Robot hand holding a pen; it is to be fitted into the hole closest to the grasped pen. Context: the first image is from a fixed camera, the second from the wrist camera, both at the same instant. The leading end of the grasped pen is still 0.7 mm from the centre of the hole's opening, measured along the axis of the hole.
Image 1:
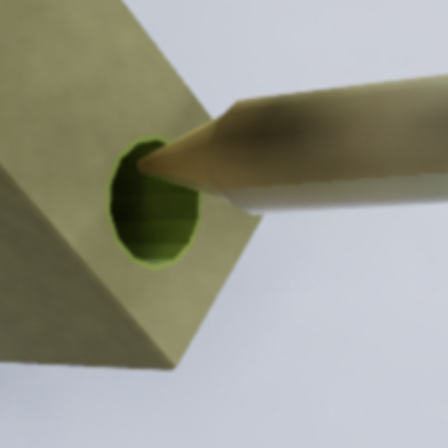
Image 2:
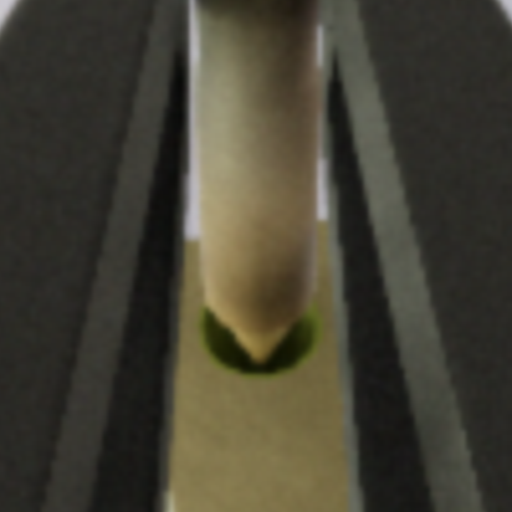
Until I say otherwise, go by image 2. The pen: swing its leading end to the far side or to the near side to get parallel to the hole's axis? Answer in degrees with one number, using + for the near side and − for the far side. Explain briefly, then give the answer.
If it were straight, the pen would be seen about 29° from end-on
It's seen about 28° from end-on
Its back end leans 29 - 28 = 1° to the near side, so its leading end points to the far side
So: 1

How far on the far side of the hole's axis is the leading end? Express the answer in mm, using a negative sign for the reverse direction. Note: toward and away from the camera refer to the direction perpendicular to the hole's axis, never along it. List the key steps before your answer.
Image 2: leading end at [259, 357], hole at [260, 326]
Image 1: leading end at [141, 166], hole at [155, 201]
Let g be the gap along the axis, d the offset away from image 2's camera, and s the offset to the right in image 2
s ≈ -0.1 mm
In image 2 it looks -3.0 mm out along the axis: 0.5 g + 0.86 d = -3.0
In image 1 it looks -3.2 mm across the axis (down is positive): 0.8 d + 0.59 s = -3.2
Solving: g = 0.8 mm, d = -3.9 mm
So: -3.9
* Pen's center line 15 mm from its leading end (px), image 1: [269, 154]
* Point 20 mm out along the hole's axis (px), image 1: [331, 193]
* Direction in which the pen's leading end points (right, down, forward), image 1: [-0.74, 0.10, 0.67]
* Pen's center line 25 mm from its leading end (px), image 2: [258, 217]
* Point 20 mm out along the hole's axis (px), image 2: [259, 212]
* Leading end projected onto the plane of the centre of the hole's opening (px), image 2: [259, 361]
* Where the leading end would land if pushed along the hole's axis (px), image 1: [135, 166]
